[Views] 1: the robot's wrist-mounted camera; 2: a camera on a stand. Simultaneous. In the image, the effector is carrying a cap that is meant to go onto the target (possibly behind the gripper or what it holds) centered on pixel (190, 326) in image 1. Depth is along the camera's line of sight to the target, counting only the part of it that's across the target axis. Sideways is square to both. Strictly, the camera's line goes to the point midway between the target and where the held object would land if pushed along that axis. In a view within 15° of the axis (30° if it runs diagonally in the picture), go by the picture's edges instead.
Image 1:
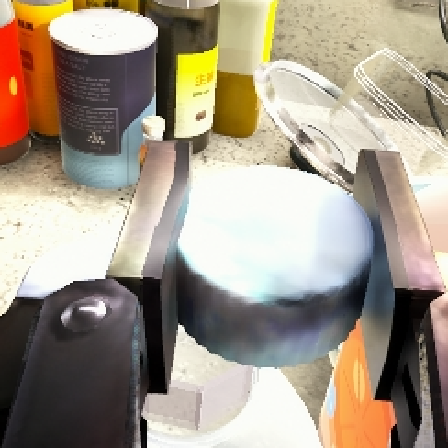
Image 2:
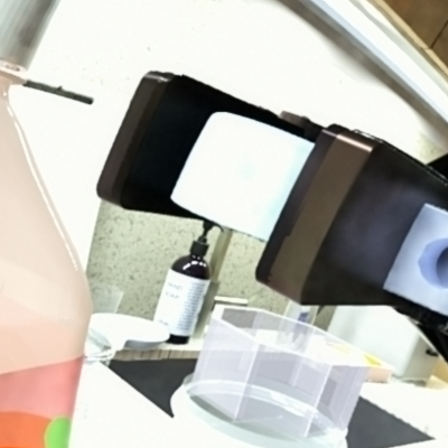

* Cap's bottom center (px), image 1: (265, 287)
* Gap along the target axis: 12.8 mm
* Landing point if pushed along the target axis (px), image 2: (235, 306)
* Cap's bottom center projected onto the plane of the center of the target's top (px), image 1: (257, 335)
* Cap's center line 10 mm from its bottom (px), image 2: (292, 173)
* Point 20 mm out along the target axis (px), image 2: (342, 209)
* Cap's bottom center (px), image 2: (264, 231)
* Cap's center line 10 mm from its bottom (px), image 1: (269, 243)
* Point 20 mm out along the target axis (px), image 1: (195, 245)
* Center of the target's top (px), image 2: (290, 333)
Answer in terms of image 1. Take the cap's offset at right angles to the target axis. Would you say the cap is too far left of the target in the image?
No
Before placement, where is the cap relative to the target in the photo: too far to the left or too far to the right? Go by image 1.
It's too far to the right.
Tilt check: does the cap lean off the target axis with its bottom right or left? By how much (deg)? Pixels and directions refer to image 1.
3° right
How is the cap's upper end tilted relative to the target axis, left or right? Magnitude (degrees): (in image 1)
3° left
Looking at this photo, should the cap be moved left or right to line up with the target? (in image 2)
It should be moved right.
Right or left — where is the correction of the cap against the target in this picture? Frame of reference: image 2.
Right
